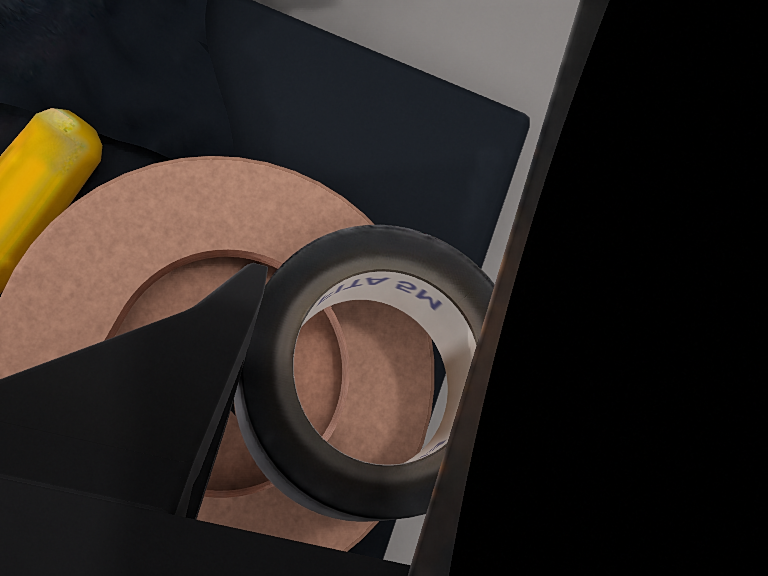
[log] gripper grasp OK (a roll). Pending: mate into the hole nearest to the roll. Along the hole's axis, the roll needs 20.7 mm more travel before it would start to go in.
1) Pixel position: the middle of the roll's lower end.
[356, 385]
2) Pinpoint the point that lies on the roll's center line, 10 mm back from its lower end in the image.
[367, 376]
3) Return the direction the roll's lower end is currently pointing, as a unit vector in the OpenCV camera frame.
[-0.22, 0.26, 0.94]
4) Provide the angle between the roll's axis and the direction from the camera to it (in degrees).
14
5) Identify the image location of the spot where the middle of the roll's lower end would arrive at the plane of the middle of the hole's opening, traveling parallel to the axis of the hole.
[341, 384]
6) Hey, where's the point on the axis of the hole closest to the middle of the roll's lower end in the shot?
[219, 372]
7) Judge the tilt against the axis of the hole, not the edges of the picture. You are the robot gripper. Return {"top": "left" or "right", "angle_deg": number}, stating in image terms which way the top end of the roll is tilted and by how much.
{"top": "right", "angle_deg": 2}
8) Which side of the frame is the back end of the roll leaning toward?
Right
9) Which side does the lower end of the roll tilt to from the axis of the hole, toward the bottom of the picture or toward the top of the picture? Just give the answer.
Down
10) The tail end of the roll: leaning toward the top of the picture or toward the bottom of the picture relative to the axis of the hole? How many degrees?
9 degrees up
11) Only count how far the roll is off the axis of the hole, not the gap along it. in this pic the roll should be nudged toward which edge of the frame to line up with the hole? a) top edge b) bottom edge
a
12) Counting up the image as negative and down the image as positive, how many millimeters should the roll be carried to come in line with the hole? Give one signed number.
-2.4 mm
